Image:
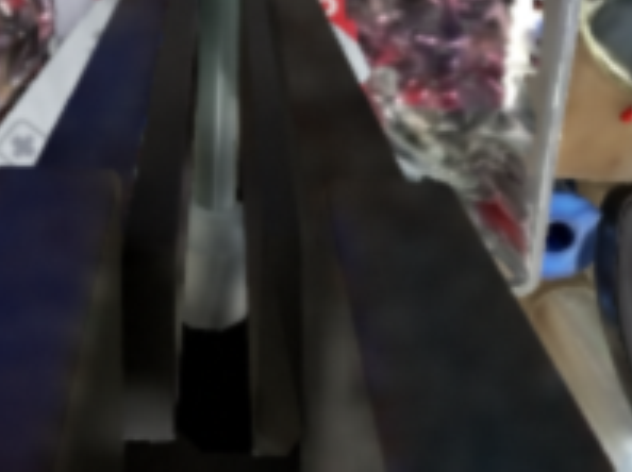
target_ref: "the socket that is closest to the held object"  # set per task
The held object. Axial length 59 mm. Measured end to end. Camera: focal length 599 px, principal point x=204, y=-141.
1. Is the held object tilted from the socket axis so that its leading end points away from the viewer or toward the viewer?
Toward
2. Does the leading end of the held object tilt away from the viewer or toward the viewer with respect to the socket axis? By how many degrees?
8.2° toward
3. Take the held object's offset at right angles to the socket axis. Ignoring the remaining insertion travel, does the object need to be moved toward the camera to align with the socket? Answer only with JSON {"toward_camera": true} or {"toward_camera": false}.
{"toward_camera": true}
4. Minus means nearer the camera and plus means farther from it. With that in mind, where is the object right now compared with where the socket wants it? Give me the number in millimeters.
+4.4 mm
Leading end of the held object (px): x=207, y=304
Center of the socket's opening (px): x=223, y=384
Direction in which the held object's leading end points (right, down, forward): [-0.05, 1.00, 0.05]
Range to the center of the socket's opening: 9.0 cm
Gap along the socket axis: 5.6 mm
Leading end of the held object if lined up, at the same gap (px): x=225, y=343
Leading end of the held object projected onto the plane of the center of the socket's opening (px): x=205, y=343
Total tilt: 8.2°
